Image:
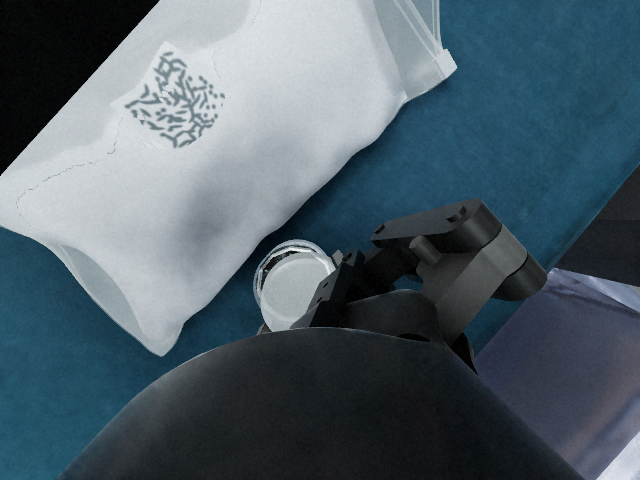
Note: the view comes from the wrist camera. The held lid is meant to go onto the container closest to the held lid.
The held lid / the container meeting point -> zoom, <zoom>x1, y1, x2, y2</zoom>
<zoom>230, 190, 400, 360</zoom>
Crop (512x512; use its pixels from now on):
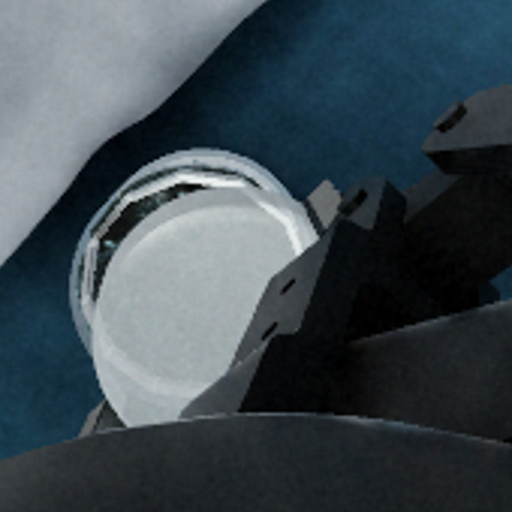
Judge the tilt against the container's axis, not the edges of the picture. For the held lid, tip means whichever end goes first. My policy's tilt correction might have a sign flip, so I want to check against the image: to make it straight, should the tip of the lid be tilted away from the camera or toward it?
The tip should be tilted away from the camera.
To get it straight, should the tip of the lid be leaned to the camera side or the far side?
Lean it 4° to the far side.
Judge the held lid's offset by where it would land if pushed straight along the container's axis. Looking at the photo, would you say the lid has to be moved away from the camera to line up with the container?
No
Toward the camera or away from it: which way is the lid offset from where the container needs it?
Away
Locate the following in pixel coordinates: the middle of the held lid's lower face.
(232, 315)
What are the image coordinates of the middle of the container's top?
(196, 288)
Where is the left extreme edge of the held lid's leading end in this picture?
(97, 306)
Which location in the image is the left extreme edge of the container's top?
(81, 277)
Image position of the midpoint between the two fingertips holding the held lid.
(245, 335)
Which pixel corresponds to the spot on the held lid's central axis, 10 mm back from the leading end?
(236, 335)
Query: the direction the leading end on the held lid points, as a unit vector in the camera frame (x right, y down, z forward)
[-0.12, -0.19, 0.98]
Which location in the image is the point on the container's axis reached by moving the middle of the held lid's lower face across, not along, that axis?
(195, 293)
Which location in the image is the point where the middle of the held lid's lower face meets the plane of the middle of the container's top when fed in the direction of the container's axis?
(232, 310)
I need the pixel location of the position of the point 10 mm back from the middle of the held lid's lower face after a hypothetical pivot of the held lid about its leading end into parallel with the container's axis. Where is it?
(231, 331)
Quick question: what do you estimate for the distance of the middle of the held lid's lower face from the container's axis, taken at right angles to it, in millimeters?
8.8 mm
